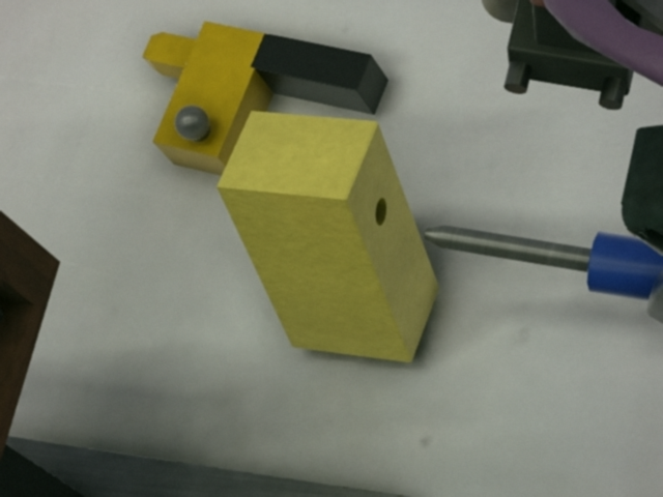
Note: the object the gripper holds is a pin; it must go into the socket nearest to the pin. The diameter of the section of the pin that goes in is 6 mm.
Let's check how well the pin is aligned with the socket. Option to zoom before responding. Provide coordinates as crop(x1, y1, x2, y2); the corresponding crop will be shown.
crop(360, 100, 570, 310)
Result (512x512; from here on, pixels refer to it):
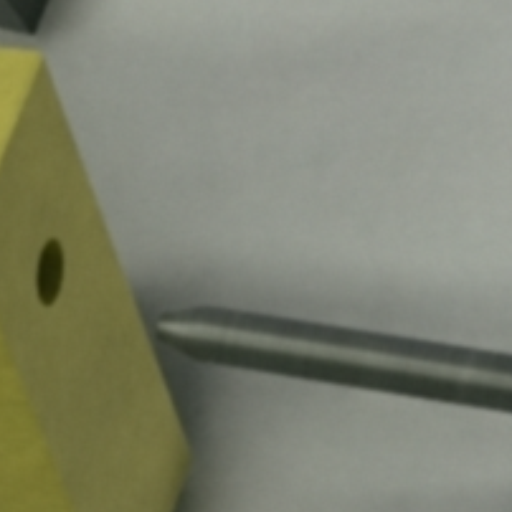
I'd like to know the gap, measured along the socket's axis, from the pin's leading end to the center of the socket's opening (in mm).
13.6 mm
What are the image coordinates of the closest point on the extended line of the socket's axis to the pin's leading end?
[170, 284]
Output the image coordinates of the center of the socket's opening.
[50, 272]
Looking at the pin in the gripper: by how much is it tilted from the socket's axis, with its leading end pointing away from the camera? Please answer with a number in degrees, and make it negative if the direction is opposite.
-8
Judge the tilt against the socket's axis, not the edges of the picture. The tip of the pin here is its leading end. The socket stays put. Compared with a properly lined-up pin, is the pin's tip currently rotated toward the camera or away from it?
The tip is rotated 8° toward the camera.
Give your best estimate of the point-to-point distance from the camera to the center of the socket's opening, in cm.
54.3 cm
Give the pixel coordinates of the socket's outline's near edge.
[36, 271]
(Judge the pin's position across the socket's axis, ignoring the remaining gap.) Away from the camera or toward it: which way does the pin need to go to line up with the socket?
away
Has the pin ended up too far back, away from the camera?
No
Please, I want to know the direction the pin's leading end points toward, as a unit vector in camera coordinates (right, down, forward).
[-0.95, -0.16, 0.27]
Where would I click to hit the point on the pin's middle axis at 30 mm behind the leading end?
[441, 372]
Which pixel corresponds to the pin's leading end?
[157, 325]
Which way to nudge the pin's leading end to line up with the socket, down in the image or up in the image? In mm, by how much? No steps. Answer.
Up, 4.4 mm
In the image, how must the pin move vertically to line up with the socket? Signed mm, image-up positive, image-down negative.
+4.4 mm
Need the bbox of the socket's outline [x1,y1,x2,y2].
[36, 237, 63, 306]
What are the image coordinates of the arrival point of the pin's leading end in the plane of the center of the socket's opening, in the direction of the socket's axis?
[36, 313]
